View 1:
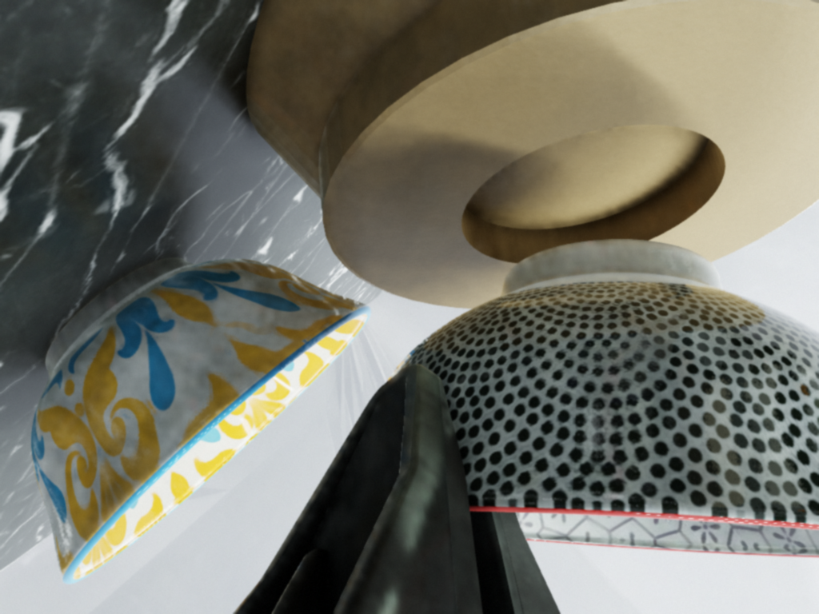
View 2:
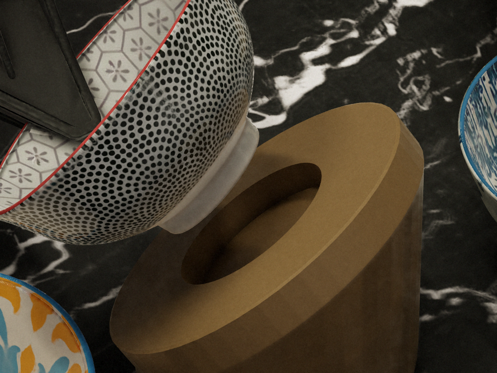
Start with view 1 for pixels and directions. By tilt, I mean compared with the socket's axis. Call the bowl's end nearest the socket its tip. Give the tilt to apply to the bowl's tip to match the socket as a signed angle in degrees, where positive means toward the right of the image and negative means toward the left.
-11°
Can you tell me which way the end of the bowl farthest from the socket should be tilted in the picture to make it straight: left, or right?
Right
